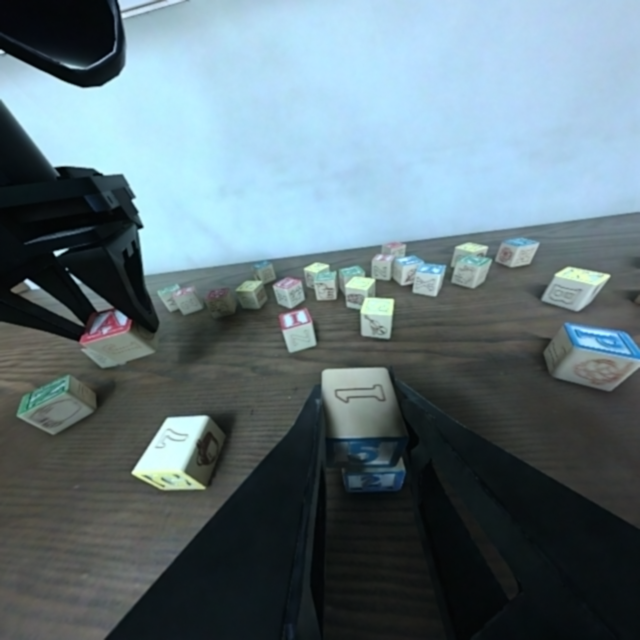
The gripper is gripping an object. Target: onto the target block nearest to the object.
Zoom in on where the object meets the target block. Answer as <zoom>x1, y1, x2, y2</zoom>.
<zoom>280, 370, 440, 530</zoom>
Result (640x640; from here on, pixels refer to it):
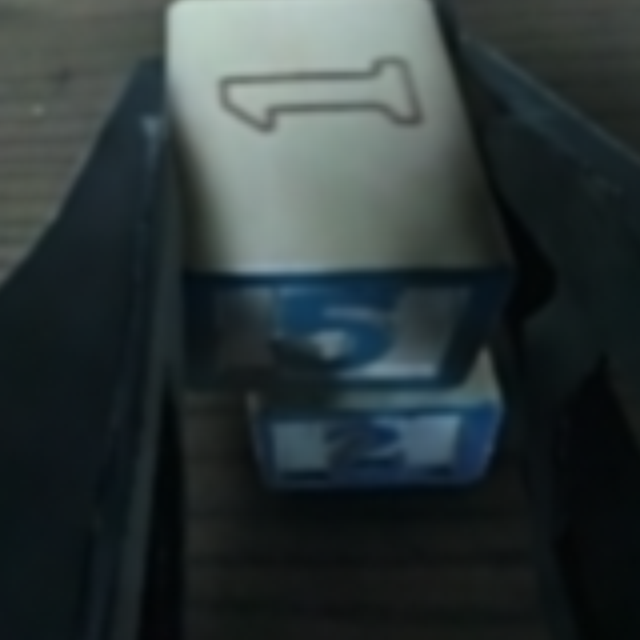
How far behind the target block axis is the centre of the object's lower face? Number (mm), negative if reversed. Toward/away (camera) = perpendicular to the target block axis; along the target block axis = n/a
-2.7
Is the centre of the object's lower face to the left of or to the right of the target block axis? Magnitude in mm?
5.9 mm left
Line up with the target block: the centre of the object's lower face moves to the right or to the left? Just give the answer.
Right
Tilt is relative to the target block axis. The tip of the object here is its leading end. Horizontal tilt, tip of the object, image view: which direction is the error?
Left
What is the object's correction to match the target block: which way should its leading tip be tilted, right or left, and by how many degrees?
Right, 4 degrees
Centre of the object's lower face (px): (303, 247)
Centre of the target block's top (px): (352, 271)
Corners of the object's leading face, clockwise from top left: (181, 135), (398, 130), (462, 393), (184, 396)
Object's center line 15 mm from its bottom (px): (310, 186)
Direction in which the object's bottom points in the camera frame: [0.06, 0.80, 0.60]
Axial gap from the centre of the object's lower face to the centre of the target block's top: 11.2 mm
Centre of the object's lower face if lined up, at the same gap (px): (352, 229)
